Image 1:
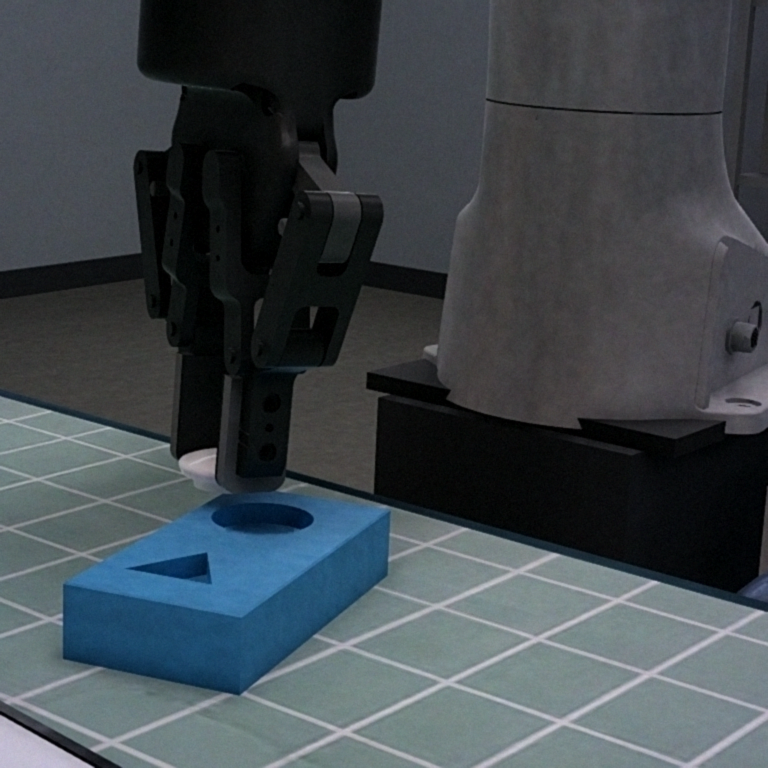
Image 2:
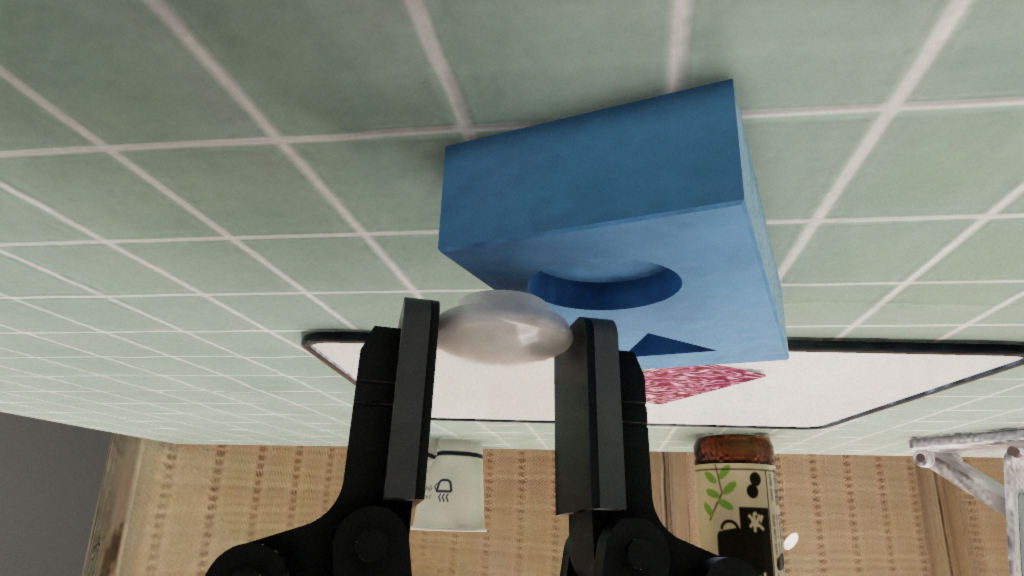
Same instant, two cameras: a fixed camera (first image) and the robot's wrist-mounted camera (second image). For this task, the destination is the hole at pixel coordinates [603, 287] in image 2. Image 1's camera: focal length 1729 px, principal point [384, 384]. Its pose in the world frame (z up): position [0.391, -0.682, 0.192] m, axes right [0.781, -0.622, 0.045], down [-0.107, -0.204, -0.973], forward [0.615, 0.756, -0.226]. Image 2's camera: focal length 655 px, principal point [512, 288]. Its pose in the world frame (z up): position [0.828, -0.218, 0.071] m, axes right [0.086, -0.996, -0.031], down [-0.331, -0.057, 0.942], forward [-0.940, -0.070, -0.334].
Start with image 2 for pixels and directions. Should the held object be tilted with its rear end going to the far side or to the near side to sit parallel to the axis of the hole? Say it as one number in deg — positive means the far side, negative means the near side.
3
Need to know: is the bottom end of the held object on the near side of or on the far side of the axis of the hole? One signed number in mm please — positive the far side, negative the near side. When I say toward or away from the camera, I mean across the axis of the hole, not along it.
-1.9
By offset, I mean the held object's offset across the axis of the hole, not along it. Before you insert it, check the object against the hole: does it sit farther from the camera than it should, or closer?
Closer
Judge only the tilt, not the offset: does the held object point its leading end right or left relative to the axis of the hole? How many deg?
Left, 1°
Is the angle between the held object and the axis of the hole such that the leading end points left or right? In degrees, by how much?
Left, 1°
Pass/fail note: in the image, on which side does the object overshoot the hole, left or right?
Left
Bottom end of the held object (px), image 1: [222, 485]
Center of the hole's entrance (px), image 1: [262, 518]
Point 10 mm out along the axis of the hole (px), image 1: [263, 488]
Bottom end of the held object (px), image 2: [502, 306]
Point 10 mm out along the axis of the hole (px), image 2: [604, 331]
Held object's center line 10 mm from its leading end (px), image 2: [501, 351]
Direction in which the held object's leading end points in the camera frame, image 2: [0.02, -0.92, 0.38]
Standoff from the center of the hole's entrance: 5.4 mm
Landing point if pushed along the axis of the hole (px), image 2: [503, 283]
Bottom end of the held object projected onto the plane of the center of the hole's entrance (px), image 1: [222, 501]
